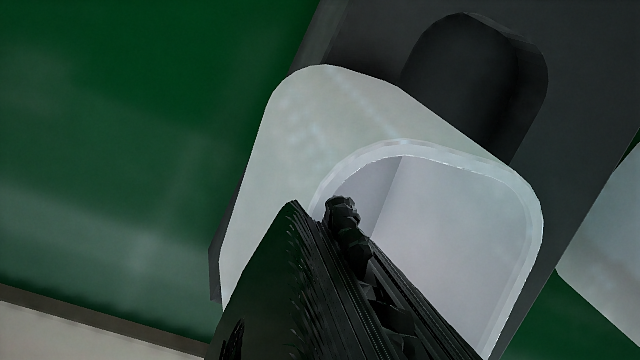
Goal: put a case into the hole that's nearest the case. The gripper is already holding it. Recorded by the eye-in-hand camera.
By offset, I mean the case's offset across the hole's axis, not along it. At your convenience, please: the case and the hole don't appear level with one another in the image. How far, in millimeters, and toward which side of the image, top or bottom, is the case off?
Toward the bottom, 6.8 mm

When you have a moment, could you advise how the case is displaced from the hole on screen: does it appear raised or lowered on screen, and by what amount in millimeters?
Lowered, 6.8 mm

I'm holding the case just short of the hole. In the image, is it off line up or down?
down

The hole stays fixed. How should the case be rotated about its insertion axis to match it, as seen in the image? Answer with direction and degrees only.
clockwise 7 degrees

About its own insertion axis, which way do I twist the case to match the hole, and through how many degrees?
Clockwise, through 7 degrees.

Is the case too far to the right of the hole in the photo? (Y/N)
N

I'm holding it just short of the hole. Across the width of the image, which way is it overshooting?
To the left.

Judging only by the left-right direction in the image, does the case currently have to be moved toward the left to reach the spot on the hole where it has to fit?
No
